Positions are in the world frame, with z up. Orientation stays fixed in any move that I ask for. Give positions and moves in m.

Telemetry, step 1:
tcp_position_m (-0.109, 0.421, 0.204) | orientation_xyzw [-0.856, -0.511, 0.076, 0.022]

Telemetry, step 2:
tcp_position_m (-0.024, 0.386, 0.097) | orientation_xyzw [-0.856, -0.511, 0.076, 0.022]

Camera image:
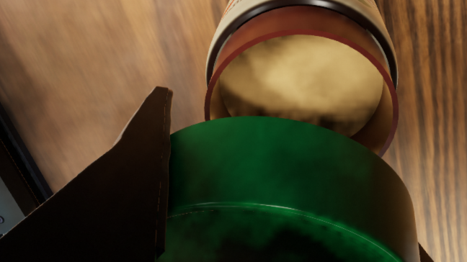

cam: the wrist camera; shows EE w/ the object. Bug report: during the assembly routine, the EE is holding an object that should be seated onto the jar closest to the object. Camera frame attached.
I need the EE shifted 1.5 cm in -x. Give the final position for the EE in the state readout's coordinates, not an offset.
(-0.039, 0.386, 0.097)
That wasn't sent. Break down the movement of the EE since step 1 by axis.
(0.085, -0.035, -0.107)
